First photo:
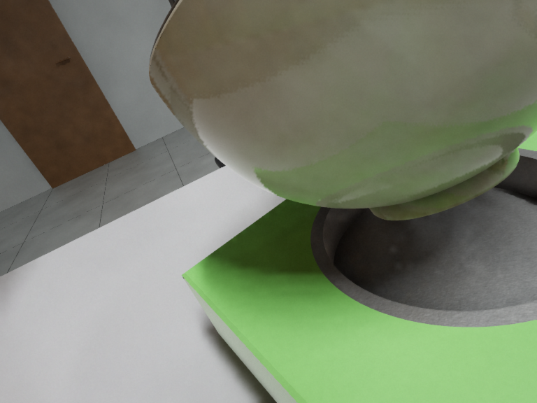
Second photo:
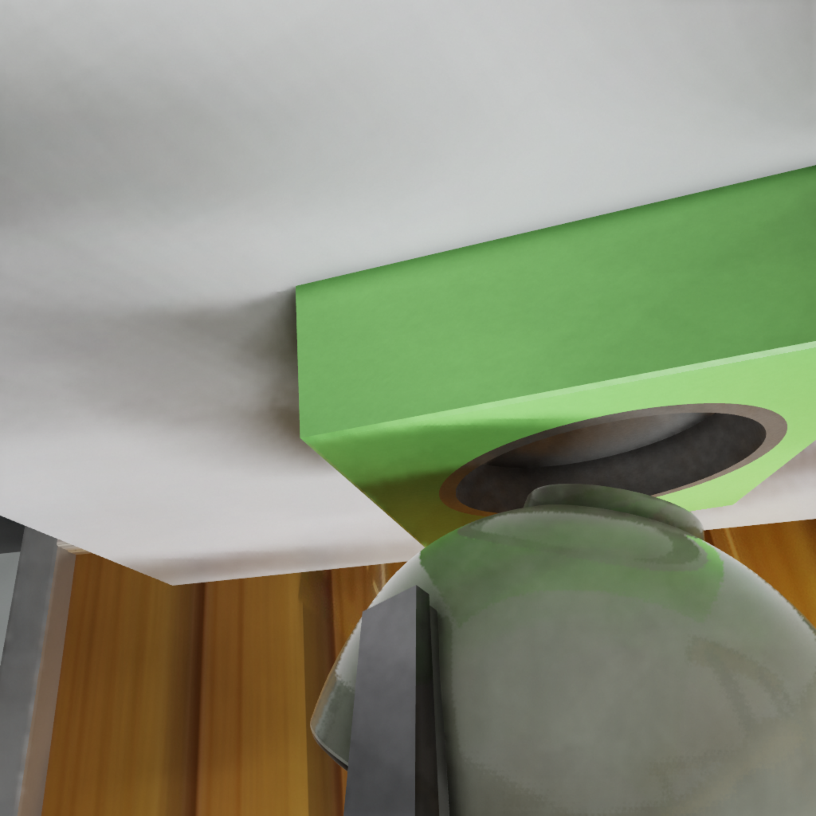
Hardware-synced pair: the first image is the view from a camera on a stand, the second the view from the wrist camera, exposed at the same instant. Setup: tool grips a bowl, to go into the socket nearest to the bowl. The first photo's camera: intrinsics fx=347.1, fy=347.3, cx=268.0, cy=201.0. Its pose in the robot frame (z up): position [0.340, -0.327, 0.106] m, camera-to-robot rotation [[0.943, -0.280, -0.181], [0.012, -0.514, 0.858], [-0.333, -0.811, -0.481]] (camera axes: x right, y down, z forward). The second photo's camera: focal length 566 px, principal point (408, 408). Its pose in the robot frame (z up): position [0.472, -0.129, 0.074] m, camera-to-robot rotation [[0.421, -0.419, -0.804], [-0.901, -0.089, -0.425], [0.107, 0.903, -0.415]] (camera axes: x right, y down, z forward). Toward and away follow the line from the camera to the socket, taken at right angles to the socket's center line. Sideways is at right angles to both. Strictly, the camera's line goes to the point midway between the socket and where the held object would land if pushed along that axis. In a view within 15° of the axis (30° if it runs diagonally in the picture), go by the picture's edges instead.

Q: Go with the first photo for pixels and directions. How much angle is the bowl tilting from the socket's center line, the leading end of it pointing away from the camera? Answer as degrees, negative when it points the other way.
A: -14

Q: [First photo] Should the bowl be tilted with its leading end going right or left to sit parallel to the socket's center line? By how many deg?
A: 16 degrees left

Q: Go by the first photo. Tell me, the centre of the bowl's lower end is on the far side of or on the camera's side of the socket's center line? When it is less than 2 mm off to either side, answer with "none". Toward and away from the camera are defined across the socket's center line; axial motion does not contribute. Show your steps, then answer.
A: The first photo: leading end at (439, 185), socket at (442, 211)
The second photo: leading end at (610, 511), socket at (601, 474)
Let g be the gap along the axis, d the offset away from the first photo's camera, and s the offset to the right in the first photo
s ≈ 0.1 mm
In the first photo it looks 7.8 mm out along the axis: 0.8 g + 0.6 d = 7.8
In the second photo it looks 9.3 mm out along the axis: 0.97 g - 0.23 d - 0.11 s = 9.3
Solving: g = 9.6 mm, d = 0.2 mm
So: none
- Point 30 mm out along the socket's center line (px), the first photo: (431, 121)
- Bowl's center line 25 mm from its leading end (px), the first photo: (402, 108)
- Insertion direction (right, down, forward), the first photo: [0.33, 0.81, 0.48]
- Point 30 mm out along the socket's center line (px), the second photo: (633, 596)
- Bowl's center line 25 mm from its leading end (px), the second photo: (596, 615)
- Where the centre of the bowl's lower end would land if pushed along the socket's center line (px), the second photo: (601, 474)
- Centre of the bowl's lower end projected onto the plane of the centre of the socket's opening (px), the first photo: (442, 211)
